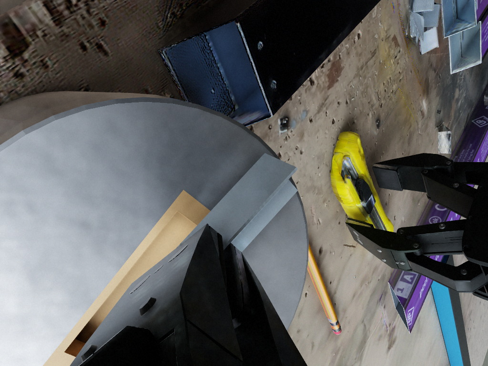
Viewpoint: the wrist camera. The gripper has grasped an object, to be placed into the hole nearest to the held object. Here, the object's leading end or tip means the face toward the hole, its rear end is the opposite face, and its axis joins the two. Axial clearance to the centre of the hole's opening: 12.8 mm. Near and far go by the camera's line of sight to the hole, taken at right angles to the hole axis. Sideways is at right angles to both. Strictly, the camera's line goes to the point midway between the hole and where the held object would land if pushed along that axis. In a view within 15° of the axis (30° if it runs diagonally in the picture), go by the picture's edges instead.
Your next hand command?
Swing the object's rear end 2 deg right, pivoting on its leading end. Turn it 4 deg counterclockwise, as seen from its rear end. Shift the object 29.9 mm left and 8.2 mm away from the camera. Then slide it straight in.
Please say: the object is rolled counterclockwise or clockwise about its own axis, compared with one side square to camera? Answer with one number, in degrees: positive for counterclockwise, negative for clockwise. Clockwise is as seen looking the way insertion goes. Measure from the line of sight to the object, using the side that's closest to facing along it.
1
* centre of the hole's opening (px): (150, 295)
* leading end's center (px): (227, 230)
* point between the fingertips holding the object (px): (184, 270)
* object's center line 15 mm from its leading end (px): (249, 251)
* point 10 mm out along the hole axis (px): (159, 312)
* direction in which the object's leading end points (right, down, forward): [-0.43, -0.27, 0.86]
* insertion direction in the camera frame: [-0.46, -0.25, 0.85]
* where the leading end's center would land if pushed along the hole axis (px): (210, 216)
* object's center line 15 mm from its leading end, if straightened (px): (251, 250)
